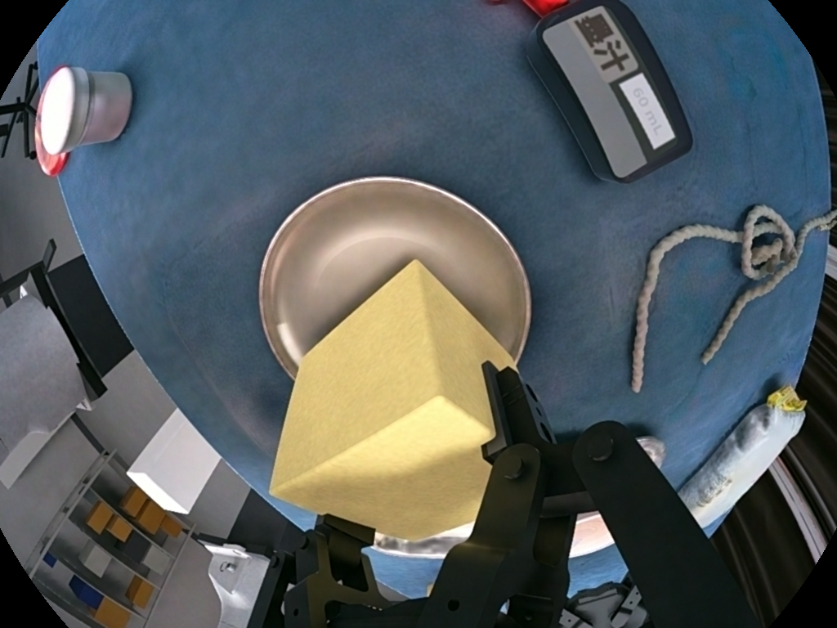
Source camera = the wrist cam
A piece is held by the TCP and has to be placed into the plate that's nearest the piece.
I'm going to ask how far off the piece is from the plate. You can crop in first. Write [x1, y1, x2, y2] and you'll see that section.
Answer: [60, 120, 560, 620]
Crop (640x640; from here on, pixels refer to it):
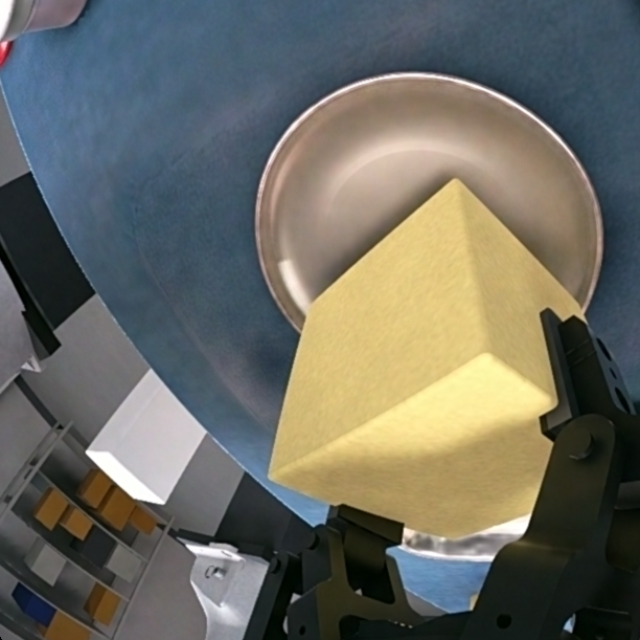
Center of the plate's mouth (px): (416, 266)
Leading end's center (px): (447, 305)
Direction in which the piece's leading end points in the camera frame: [-0.08, -0.55, 0.83]
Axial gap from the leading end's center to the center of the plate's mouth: 11.1 mm
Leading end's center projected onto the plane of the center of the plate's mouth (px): (450, 288)
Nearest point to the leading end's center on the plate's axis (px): (411, 282)

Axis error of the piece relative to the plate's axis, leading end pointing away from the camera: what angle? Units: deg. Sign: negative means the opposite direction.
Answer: -4

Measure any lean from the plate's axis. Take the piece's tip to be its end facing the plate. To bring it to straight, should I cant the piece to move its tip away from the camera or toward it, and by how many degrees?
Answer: Tip away from the camera, 4°

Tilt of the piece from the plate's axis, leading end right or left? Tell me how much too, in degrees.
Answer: Left, 11°

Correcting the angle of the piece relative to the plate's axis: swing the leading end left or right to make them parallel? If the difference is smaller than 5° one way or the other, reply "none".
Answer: Right

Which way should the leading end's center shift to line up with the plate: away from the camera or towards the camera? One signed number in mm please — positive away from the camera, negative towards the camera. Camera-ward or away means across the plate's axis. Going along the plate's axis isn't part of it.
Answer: -5.8

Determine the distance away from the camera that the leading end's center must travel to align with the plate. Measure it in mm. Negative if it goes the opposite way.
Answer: -5.8
